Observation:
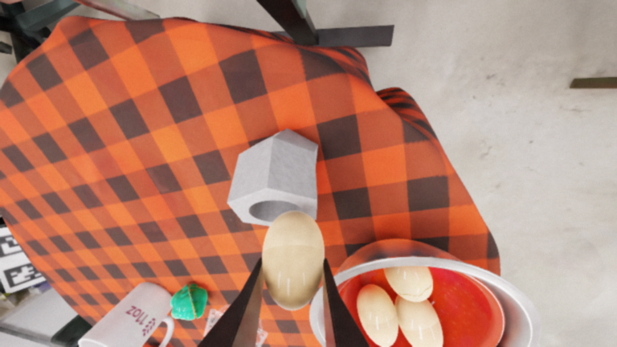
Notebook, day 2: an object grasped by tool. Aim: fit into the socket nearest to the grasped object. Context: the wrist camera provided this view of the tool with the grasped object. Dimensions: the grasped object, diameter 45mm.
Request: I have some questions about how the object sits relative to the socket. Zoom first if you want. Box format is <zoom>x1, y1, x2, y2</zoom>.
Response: <zoom>150, 140, 340, 330</zoom>
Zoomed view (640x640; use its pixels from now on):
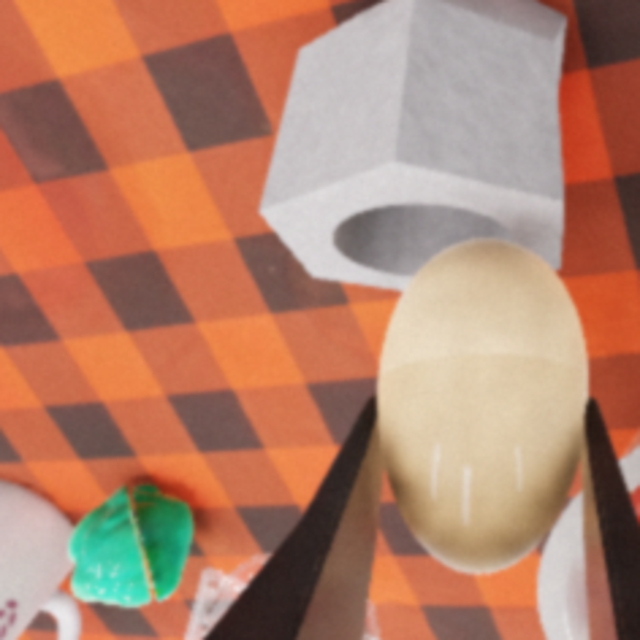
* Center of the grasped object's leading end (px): (486, 244)
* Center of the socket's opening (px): (425, 244)
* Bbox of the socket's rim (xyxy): [332, 204, 514, 277]
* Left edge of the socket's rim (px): (333, 242)
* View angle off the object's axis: 67°
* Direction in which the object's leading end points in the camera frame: [-0.03, -0.82, 0.57]
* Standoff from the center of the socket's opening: 3.8 mm
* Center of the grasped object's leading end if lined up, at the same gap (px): (424, 258)
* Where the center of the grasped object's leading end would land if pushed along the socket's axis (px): (487, 230)
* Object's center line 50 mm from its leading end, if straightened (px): (482, 479)
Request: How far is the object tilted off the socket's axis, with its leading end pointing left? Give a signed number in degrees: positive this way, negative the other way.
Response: 0
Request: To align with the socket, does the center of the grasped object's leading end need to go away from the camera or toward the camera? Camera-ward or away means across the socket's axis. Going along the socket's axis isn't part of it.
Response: Away
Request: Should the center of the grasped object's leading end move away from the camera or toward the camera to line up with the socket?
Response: Away
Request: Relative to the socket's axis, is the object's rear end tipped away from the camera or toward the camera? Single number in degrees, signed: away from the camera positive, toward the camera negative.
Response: 1
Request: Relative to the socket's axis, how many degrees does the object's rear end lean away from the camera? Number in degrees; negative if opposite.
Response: 1
